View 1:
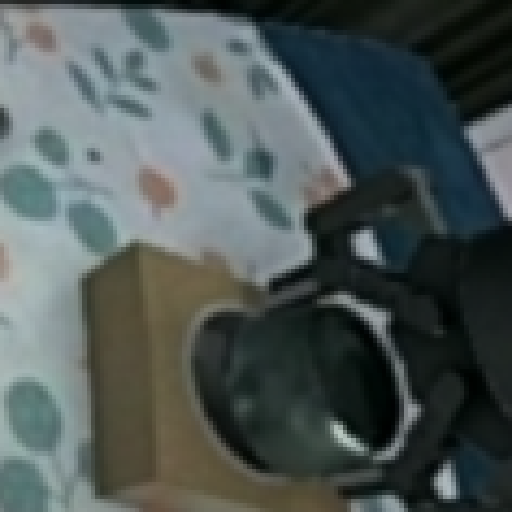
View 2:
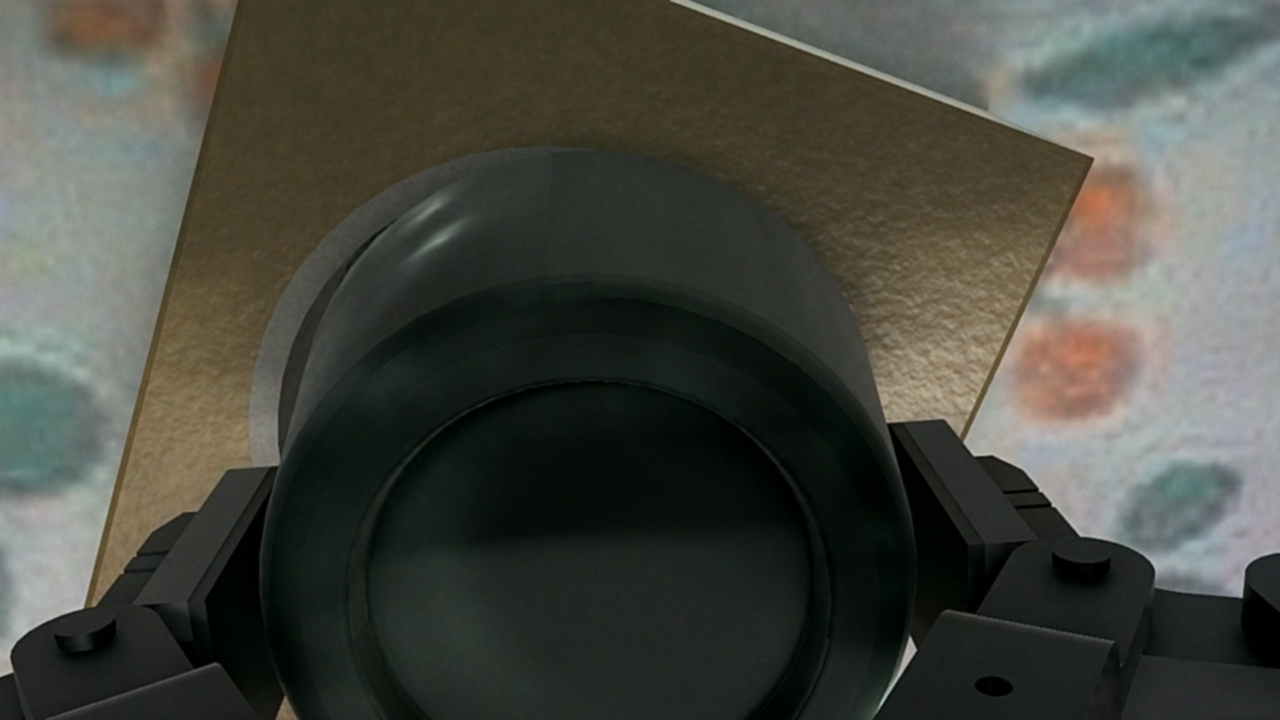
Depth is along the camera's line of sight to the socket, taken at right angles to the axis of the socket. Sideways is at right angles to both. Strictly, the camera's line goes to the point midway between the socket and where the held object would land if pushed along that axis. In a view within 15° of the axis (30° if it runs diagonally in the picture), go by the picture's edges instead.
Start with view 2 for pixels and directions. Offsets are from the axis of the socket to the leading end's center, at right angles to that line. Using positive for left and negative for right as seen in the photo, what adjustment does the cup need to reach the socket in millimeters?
+5 mm

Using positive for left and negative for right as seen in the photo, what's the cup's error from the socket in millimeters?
-5 mm

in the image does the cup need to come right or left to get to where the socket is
left

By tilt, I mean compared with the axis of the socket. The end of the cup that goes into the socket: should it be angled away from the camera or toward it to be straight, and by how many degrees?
Toward the camera, 2°

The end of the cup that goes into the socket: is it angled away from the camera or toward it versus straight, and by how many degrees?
Away from the camera, 2°

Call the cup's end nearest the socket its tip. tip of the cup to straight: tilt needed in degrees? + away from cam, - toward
-2°

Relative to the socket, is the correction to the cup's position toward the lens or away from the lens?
Away from the lens

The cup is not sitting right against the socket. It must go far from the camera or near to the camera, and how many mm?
Far from the camera, by 6 mm.

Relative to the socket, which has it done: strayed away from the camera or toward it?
toward
